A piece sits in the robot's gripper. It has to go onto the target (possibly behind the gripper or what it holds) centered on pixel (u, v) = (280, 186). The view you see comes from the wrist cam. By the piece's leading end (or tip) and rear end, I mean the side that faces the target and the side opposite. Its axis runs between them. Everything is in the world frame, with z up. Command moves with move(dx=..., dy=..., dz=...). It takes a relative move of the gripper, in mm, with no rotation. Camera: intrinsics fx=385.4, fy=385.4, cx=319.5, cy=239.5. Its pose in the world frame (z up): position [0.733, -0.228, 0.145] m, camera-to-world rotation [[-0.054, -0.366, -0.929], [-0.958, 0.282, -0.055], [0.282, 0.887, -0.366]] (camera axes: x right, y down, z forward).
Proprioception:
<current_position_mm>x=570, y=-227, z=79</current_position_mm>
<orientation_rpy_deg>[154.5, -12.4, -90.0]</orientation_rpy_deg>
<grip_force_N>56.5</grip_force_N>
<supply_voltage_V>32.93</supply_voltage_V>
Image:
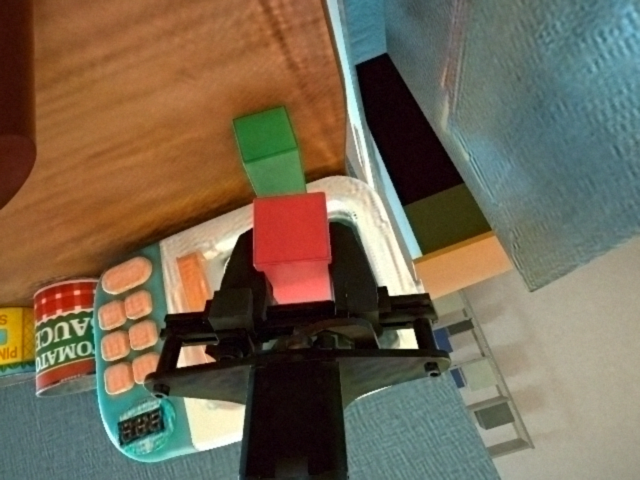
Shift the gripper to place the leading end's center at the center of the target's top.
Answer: move(dx=-25, dy=3, dz=-39)

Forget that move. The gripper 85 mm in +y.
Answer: move(dx=0, dy=85, dz=0)

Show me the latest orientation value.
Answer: [154.5, -12.4, -90.0]
